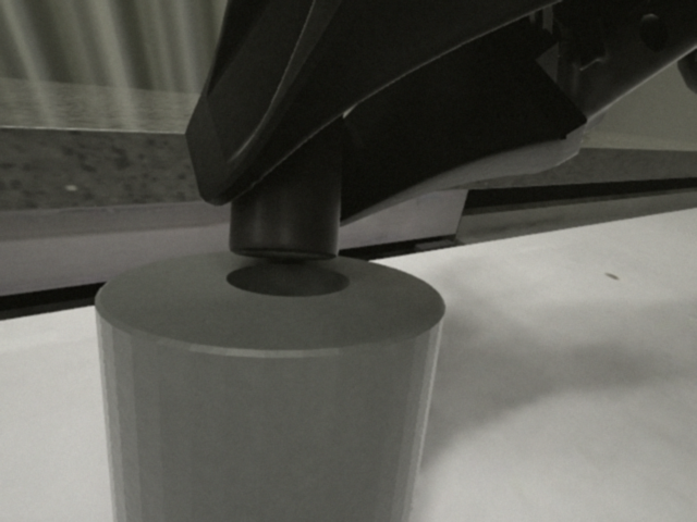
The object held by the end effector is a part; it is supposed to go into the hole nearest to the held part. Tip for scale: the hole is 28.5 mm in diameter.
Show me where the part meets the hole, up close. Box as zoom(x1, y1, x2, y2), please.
zoom(150, 110, 380, 340)
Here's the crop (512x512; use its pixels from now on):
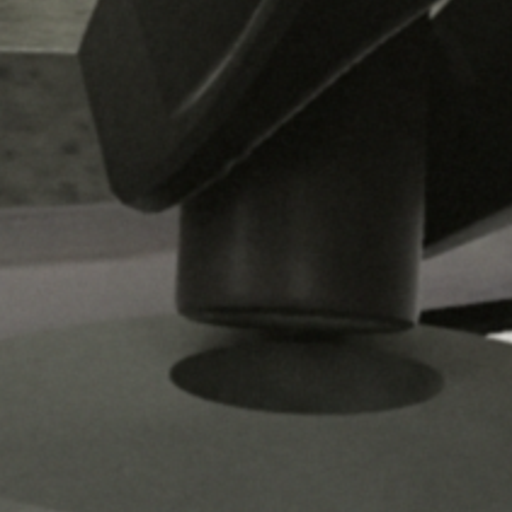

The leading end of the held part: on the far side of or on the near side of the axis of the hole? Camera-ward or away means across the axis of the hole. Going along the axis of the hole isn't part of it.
Far side

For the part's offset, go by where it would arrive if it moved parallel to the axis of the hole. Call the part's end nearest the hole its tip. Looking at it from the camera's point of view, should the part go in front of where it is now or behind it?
front

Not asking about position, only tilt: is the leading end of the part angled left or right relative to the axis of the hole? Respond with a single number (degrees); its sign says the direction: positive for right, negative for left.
0

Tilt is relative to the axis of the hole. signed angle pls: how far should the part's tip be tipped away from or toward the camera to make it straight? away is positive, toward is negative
+16°

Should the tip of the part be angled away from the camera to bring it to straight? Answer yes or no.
yes

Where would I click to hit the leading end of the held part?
(300, 325)

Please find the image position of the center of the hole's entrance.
(312, 371)

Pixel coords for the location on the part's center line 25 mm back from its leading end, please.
(311, 119)

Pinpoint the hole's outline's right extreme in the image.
(442, 376)

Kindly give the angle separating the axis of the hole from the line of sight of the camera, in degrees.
75°

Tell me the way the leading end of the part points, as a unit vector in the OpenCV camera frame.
[-0.04, 1.00, -0.07]

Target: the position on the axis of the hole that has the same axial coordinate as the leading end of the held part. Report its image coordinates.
(314, 341)

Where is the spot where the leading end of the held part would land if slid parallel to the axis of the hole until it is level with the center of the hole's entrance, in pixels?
(299, 354)
